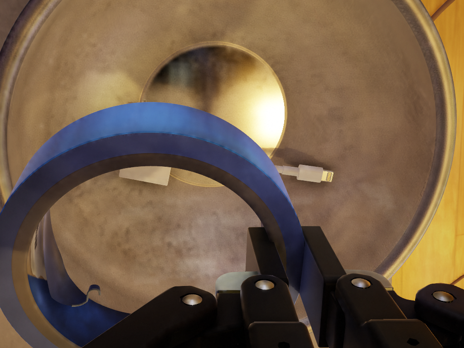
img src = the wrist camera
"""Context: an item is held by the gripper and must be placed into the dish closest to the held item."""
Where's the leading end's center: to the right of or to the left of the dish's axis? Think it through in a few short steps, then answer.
Leading end at [155, 232], dish at [233, 166]
Gap along the axis ≈ 39.6 mm
Pushed straight in, it lands at [155, 187]
Its miss has a component of 80.1 px to the left
Scale that way ≈ 2.39 px/mm
Offset = 80.1 / 2.39 = 33.5 mm
Final answer: Left

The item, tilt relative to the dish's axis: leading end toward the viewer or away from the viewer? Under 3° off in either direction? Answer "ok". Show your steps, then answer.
If it were straight, the item would be seen about 28° from end-on
It's seen about 34° from end-on
Its tail end leans 34 - 28 = 6° away from the viewer, so its leading end points toward the viewer
Final answer: Toward

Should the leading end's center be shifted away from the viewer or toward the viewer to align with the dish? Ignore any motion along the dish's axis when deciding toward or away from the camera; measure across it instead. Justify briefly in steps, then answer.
Leading end at [155, 232], dish at [233, 166]
Gap along the axis ≈ 39.6 mm
Pushed straight in, it lands at [155, 187]
Its miss has a component of 7.3 px away from the viewer
Scale that way ≈ 2.2 px/mm
Offset = 7.3 / 2.2 = 3.3 mm
Final answer: Toward

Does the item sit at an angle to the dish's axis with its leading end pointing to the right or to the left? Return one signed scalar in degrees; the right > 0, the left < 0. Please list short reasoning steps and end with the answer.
Leading end at [155, 232]
20 mm back along its center line: [154, 268]
If it were straight, that would be at [155, 263]
The difference has a component of 1.9 px to the left
At about 3.22 px/mm, that's 1.9 / 3.22 = 0.6 mm
Its tail end leans asin(0.6 / 20) = 2° that way, so its leading end points to the right
Final answer: +2
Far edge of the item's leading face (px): [179, 333]
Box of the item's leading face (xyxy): [10, 102, 289, 335]
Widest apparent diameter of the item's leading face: 279 px
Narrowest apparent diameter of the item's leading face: 233 px
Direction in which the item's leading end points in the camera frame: [-0.12, -0.46, 0.88]
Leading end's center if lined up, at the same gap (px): [248, 206]
